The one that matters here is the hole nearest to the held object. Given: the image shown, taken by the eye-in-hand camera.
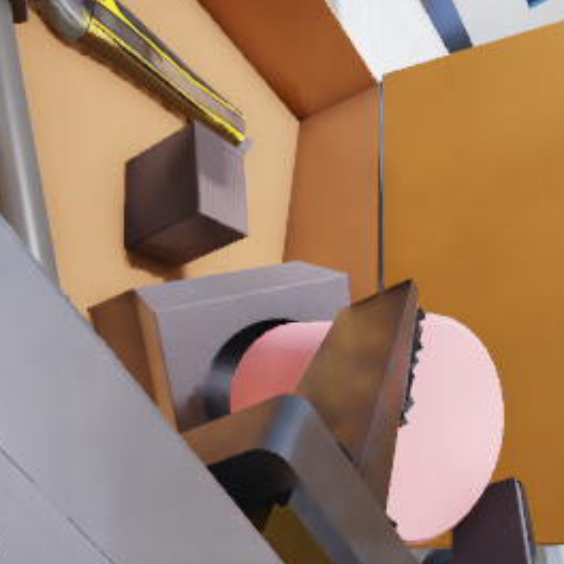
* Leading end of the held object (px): [299, 393]
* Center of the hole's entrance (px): [274, 386]
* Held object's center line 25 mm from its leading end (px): [334, 402]
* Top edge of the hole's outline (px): [270, 318]
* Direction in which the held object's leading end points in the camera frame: [-0.59, 0.01, 0.81]
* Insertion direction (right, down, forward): [-0.53, -0.19, 0.82]
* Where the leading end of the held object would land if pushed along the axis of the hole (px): [283, 379]

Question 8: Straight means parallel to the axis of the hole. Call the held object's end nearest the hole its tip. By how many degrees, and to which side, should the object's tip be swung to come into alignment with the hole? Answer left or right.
4 degrees, right

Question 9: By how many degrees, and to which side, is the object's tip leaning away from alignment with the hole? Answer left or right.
4 degrees, left

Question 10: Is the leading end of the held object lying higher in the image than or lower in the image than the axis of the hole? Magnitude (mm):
1.8 mm higher

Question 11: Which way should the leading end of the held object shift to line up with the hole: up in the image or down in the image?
Down

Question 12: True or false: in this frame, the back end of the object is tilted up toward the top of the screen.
True

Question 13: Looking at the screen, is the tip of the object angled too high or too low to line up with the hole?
Too low
